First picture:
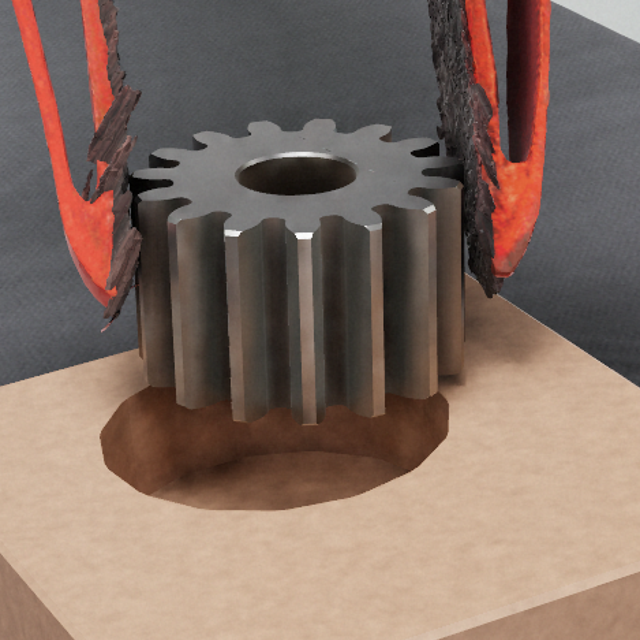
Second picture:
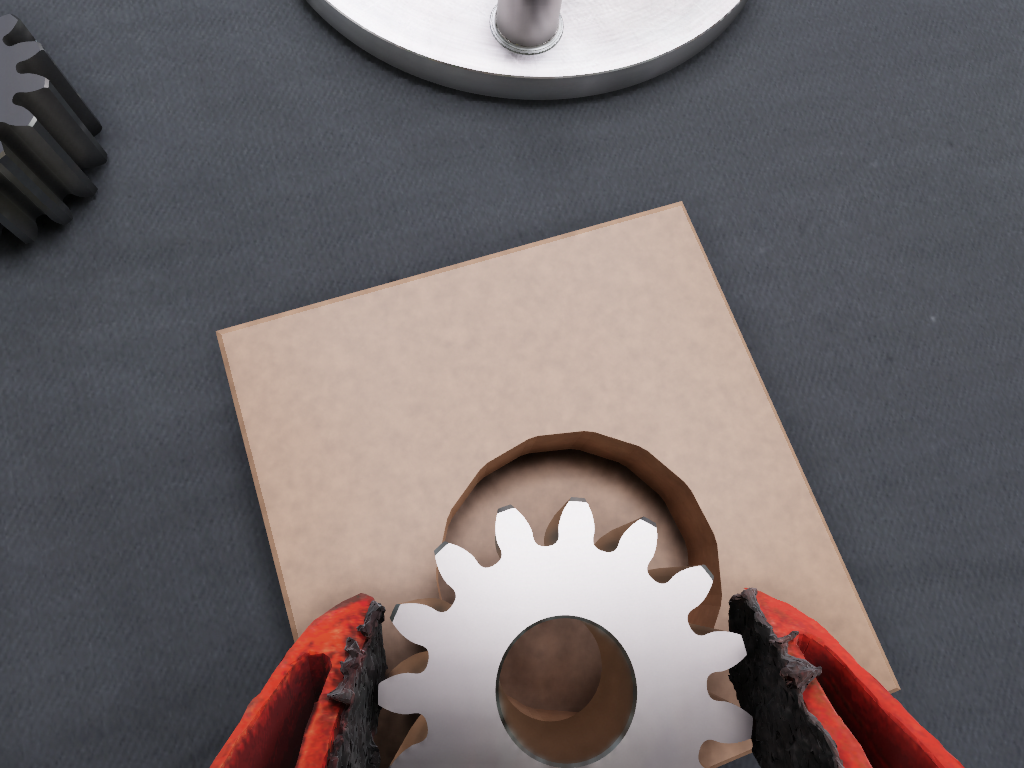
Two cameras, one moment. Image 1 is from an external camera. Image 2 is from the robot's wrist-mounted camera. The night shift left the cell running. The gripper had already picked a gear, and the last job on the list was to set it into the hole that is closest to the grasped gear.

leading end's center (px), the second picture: [549, 664]
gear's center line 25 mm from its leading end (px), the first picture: [297, 175]
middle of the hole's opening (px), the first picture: [274, 426]
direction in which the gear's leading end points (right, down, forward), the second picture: [-0.02, 0.26, 0.96]
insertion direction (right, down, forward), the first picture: [0.08, 0.90, 0.43]
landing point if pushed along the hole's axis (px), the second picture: [546, 662]

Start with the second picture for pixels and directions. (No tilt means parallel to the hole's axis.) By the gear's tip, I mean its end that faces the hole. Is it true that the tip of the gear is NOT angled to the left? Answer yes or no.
yes
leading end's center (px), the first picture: [302, 356]

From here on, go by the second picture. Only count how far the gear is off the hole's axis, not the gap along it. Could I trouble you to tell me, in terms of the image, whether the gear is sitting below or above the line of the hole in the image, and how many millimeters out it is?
Below, 13 mm

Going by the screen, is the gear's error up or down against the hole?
The error is down on the screen.
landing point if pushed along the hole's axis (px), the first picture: [304, 377]
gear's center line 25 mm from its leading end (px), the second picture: [566, 689]
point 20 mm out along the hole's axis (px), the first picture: [261, 280]

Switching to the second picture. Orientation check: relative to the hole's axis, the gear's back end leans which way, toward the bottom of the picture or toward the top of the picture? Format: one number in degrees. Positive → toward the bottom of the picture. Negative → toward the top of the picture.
1
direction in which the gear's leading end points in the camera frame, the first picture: [0.03, 0.91, 0.41]

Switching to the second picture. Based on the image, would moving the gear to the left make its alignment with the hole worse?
Yes

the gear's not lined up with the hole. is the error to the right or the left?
to the left
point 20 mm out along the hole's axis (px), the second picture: [607, 567]
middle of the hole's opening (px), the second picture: [581, 571]

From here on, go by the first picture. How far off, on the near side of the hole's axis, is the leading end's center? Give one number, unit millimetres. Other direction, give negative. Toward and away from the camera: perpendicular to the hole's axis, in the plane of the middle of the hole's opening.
-13
